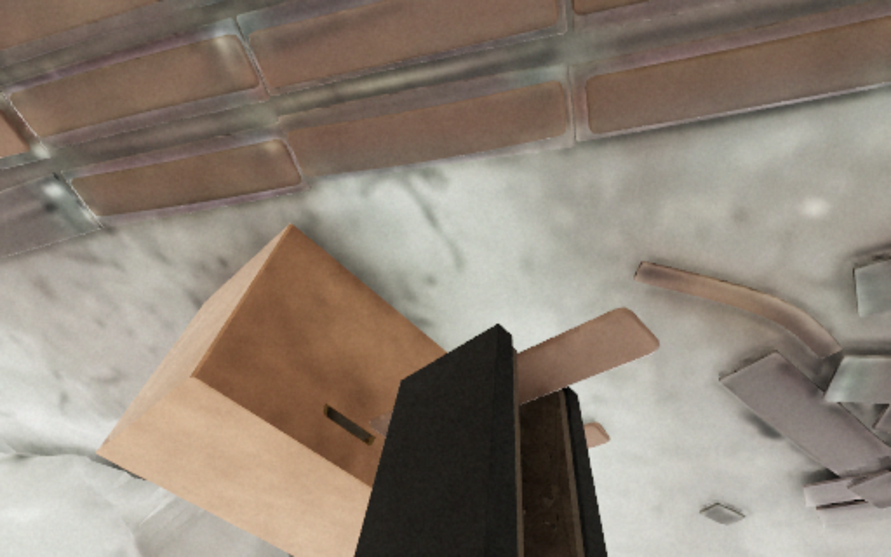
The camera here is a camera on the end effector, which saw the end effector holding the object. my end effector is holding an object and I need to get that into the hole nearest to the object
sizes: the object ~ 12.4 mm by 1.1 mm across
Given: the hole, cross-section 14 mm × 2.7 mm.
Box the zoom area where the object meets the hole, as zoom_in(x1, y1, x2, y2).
zoom_in(260, 340, 440, 520)
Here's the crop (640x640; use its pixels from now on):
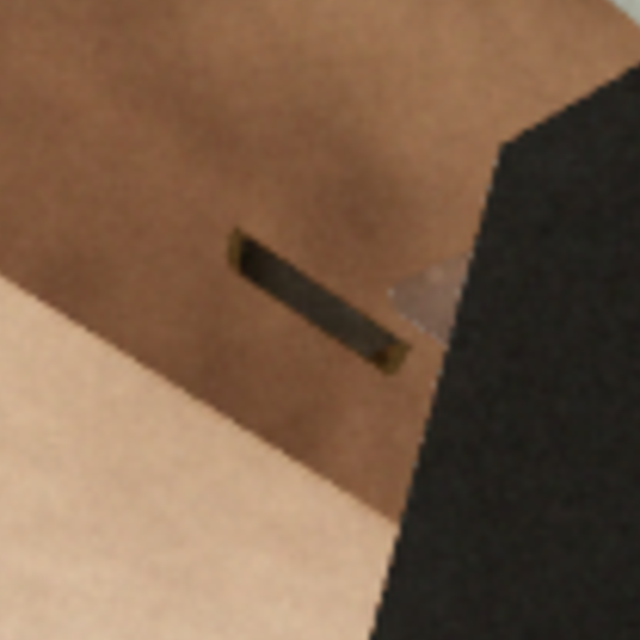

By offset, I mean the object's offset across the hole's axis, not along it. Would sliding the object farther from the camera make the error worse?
Yes

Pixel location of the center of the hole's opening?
(318, 305)

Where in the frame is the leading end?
(445, 344)

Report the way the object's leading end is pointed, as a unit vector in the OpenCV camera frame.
[-0.72, 0.44, 0.54]

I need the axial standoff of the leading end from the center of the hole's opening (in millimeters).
6 mm

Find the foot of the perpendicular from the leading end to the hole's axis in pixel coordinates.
(379, 272)

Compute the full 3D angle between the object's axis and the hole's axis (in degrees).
2.8°
